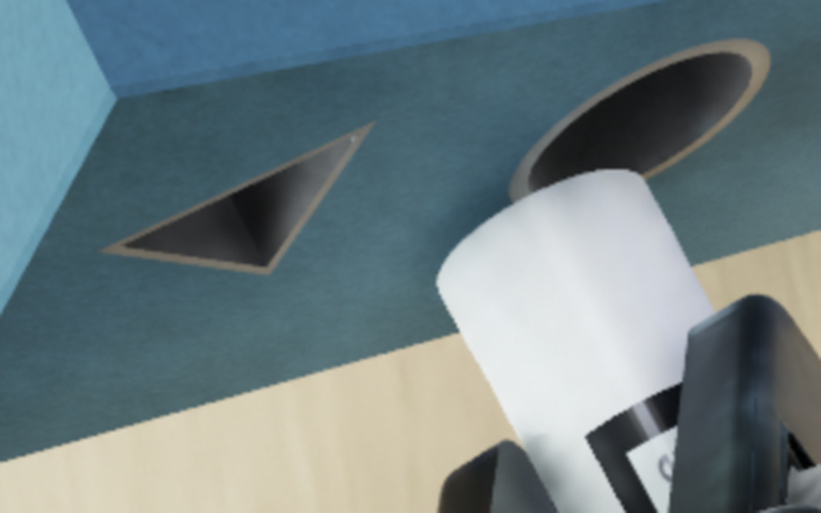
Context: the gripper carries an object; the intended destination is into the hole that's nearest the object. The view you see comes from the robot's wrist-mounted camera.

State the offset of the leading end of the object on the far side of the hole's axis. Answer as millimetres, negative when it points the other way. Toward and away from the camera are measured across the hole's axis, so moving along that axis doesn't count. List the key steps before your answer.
Leading end at (539, 231), hole at (641, 128)
Gap along the axis ≈ 2.3 mm
Pushed straight in, it lands at (525, 207)
Its miss has a component of 10.6 px farther from the camera
Scale that way ≈ 4.28 px/mm
Offset = 10.6 / 4.28 = 2.5 mm
Answer: 2.5
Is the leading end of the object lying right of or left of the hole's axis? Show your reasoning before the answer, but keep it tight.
Leading end at (539, 231), hole at (641, 128)
Gap along the axis ≈ 2.3 mm
Pushed straight in, it lands at (525, 207)
Its miss has a component of 138.9 px left
Scale that way ≈ 12.86 px/mm
Offset = 138.9 / 12.86 = 10.8 mm
Answer: left
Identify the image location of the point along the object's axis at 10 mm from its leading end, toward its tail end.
(598, 339)
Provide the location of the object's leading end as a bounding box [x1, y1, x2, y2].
[434, 165, 642, 293]
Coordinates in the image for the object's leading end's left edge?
(437, 287)
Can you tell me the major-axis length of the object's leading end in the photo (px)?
232
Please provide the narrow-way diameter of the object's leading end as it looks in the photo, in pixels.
74
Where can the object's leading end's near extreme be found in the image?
(516, 198)
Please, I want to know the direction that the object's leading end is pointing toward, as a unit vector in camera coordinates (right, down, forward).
[-0.46, -0.84, 0.30]
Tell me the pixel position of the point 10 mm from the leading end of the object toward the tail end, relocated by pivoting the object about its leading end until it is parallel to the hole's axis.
(599, 338)
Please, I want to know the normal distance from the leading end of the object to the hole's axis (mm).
11.1
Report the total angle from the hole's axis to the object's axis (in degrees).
1
